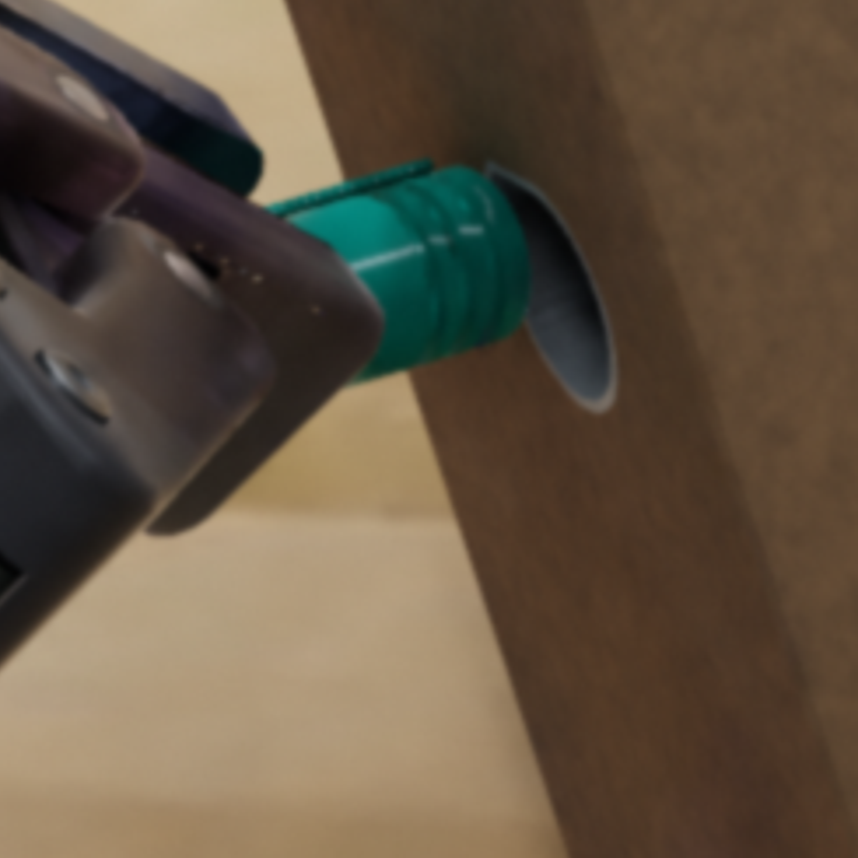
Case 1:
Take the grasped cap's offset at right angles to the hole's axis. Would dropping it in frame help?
Yes
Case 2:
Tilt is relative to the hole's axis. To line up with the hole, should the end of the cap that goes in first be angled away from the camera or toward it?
toward
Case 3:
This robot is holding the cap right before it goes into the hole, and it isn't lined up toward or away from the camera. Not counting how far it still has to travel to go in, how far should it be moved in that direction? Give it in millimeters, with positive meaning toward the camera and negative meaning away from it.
+6.0 mm
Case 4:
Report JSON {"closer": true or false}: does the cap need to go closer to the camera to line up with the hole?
{"closer": true}
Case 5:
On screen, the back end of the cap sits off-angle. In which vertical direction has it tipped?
Up
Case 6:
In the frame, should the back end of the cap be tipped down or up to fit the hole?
down
